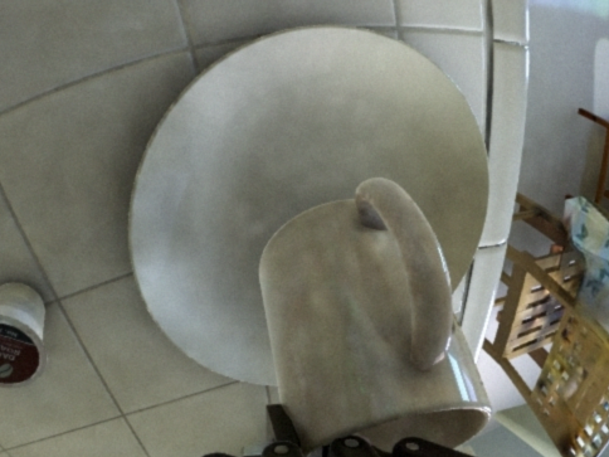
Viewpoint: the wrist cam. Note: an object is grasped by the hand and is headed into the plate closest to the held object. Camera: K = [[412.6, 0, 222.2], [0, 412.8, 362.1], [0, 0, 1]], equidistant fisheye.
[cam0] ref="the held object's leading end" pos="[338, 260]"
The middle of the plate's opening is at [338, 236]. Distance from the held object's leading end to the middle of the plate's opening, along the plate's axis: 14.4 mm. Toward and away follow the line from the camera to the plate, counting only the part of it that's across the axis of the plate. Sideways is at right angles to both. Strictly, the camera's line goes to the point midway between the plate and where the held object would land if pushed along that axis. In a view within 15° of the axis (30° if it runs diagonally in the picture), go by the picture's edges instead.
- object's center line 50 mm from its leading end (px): [365, 343]
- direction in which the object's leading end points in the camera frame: [-0.08, -0.86, 0.50]
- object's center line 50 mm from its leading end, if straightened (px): [386, 318]
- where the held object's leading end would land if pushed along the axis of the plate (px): [326, 247]
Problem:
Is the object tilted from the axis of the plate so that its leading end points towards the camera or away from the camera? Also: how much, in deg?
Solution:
towards, 8 deg
